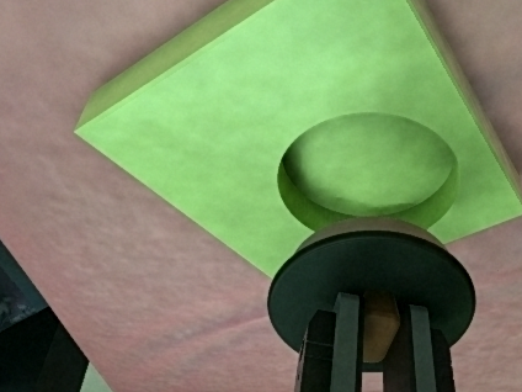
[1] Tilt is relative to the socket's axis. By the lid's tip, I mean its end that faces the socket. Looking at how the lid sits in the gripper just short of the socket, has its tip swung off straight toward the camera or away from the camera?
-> Its tip has swung 9° away from the camera.

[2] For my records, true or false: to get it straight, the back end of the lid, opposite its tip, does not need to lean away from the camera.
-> False

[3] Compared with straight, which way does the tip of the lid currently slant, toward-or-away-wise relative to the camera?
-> Away from the camera

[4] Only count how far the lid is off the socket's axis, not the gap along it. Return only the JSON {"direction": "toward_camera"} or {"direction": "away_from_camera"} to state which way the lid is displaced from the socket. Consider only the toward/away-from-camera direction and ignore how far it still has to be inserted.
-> {"direction": "away_from_camera"}

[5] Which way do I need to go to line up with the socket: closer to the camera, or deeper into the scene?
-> Closer to the camera.
